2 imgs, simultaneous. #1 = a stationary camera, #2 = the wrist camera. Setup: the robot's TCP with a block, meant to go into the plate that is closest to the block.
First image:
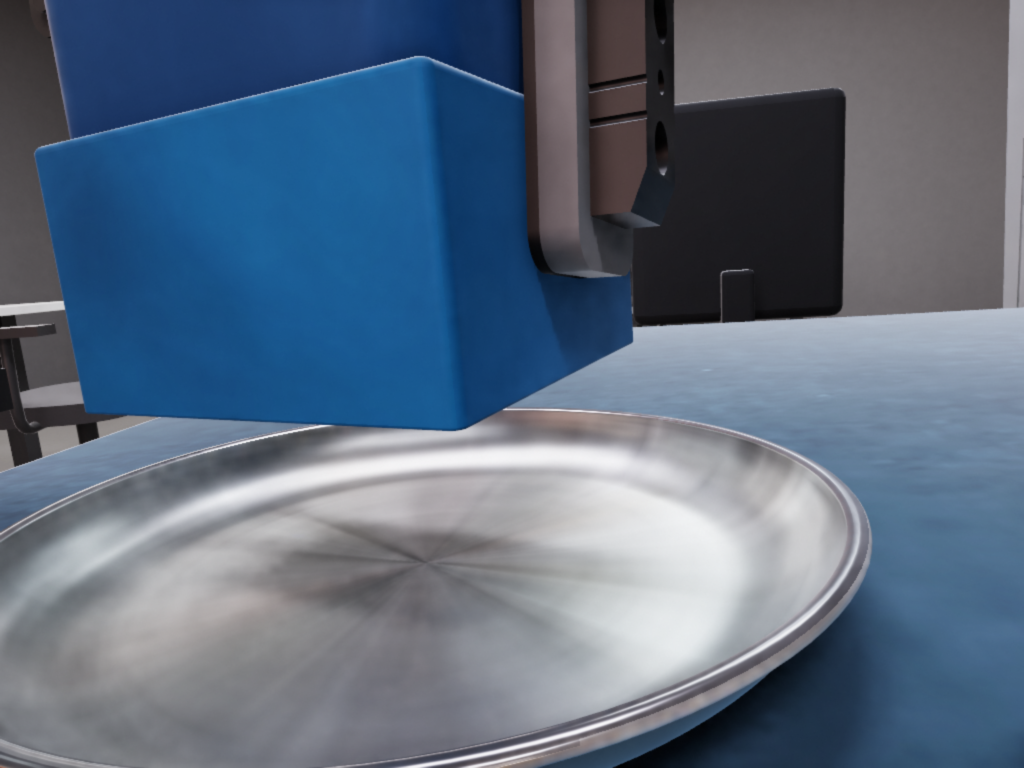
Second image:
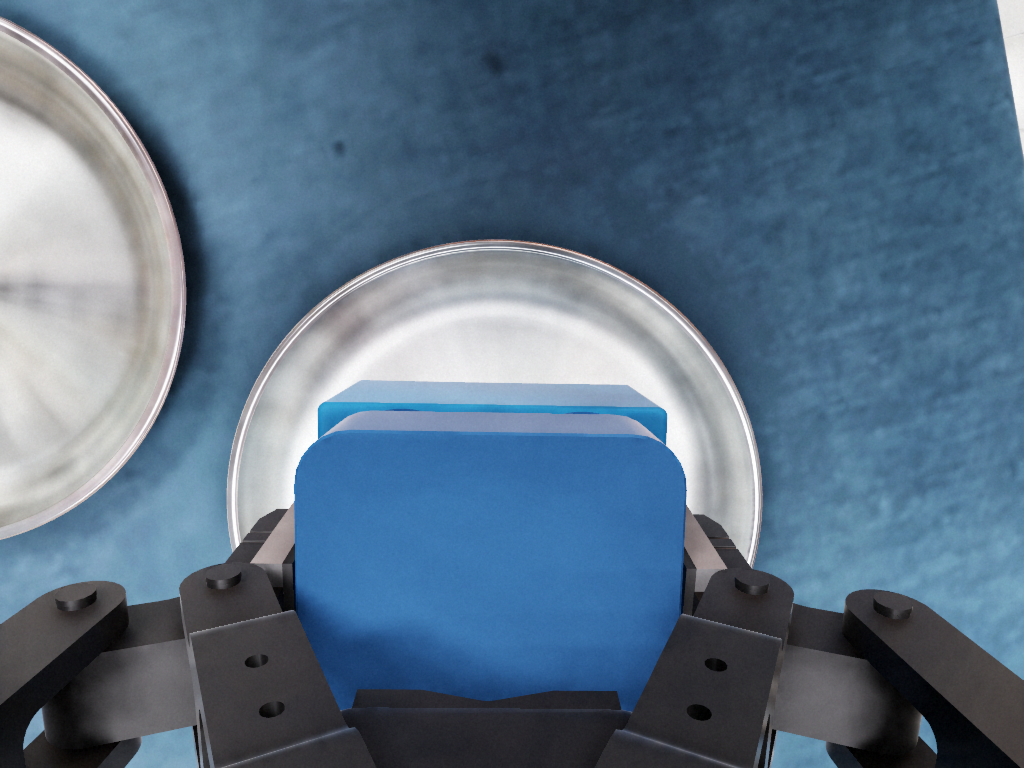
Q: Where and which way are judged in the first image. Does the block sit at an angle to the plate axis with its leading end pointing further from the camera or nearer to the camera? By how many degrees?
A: 0°

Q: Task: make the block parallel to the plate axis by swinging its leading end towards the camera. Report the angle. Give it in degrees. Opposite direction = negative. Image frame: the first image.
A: 0

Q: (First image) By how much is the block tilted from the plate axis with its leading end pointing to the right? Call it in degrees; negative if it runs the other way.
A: 1

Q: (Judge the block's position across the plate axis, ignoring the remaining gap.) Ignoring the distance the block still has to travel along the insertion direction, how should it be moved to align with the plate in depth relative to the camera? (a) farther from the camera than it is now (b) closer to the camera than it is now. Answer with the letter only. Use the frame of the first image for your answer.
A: a

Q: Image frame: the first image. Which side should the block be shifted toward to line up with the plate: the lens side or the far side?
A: the far side

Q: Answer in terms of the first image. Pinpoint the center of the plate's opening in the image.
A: (419,493)

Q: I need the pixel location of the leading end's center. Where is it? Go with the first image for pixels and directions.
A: (391,373)

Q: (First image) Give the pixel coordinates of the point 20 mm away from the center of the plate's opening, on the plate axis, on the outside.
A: (408,380)

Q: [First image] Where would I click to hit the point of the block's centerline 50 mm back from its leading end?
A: (353,39)

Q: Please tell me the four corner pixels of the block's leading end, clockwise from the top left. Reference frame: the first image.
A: (80,414), (359,346), (635,342), (461,432)

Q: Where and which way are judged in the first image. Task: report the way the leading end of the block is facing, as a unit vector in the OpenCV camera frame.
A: [0.08, 0.98, 0.18]

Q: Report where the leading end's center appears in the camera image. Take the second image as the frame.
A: (492,516)

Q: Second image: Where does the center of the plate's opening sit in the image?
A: (496,512)

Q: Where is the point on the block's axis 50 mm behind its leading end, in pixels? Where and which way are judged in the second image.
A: (489,607)

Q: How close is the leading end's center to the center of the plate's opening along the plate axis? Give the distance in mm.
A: 22 mm

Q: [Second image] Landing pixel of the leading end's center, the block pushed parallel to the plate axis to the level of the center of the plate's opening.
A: (493,490)

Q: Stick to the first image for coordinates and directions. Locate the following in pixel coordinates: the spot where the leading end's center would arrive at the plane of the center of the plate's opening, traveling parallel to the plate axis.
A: (404,505)
